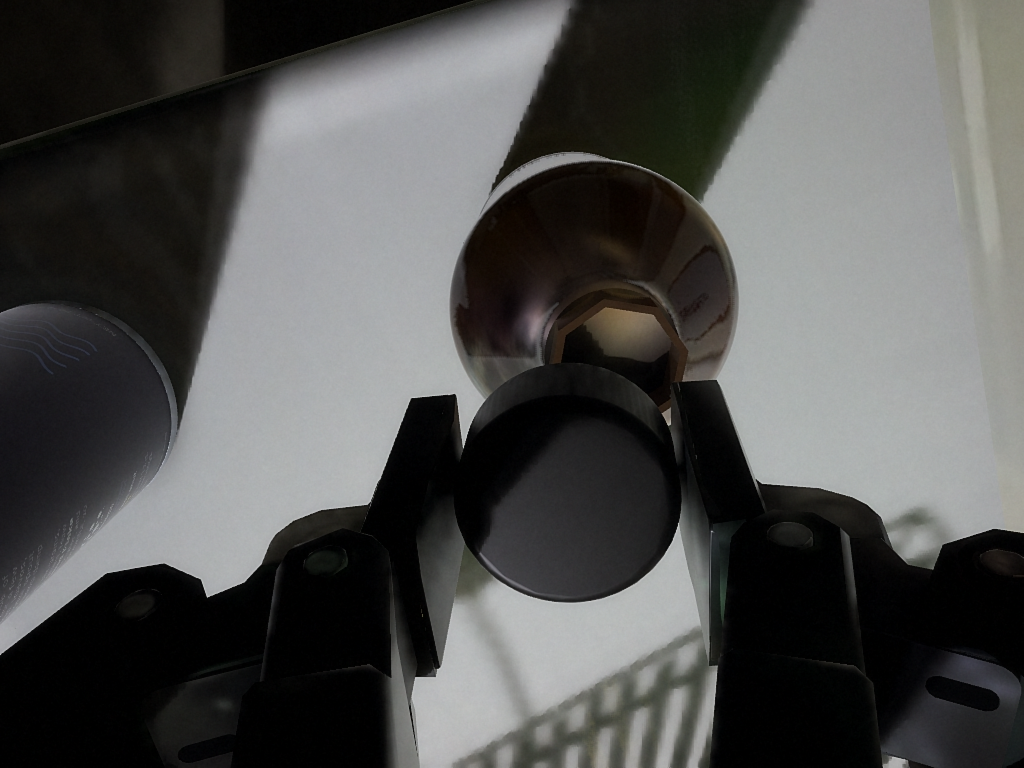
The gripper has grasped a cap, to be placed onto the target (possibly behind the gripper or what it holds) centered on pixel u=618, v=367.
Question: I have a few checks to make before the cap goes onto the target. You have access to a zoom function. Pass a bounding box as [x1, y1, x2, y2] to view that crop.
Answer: [370, 160, 830, 620]
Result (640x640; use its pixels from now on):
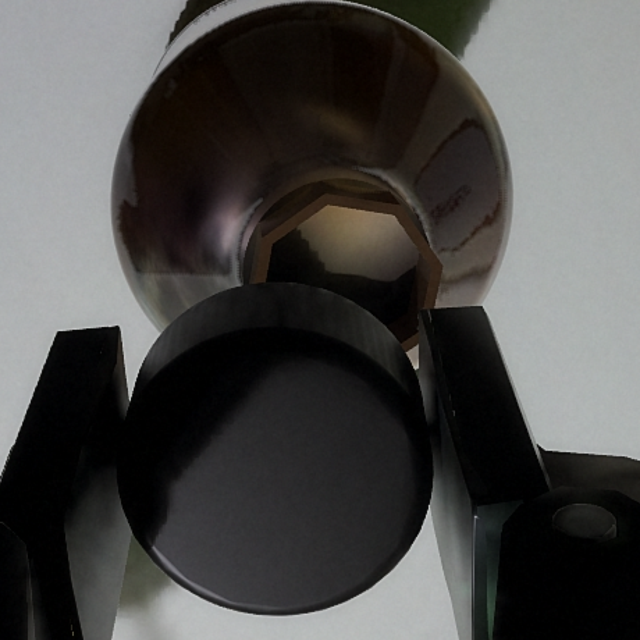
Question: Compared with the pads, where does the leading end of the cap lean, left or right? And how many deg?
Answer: 0 degrees
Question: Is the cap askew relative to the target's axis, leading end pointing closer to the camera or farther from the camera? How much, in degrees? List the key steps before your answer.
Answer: If it were straight, the cap would be seen about 20° from end-on
It's seen about 23° from end-on
Its back end leans 23 - 20 = 3° farther from the camera, so its leading end points closer to the camera
Final answer: 3 degrees closer
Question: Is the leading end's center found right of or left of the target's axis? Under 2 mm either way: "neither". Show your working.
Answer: Leading end at (276, 420), target at (346, 288)
Gap along the axis ≈ 32.9 mm
Pushed straight on, it lands at (264, 333)
Its miss has a component of 90.6 px left
Scale that way ≈ 7.69 px/mm
Offset = 90.6 / 7.69 = 11.8 mm
Final answer: left
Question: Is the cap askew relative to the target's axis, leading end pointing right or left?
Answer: right
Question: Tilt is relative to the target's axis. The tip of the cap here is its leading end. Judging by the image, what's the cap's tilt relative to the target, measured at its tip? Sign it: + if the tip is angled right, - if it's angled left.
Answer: 4°
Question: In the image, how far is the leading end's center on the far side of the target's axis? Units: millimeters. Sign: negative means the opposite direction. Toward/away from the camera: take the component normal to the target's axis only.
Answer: 3.0
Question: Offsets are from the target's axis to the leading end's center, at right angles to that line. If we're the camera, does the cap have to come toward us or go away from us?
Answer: toward us
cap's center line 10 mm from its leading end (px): (274, 459)
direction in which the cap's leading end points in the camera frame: [0.08, -0.31, 0.95]
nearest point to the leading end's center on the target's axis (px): (377, 365)
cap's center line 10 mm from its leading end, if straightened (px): (281, 454)
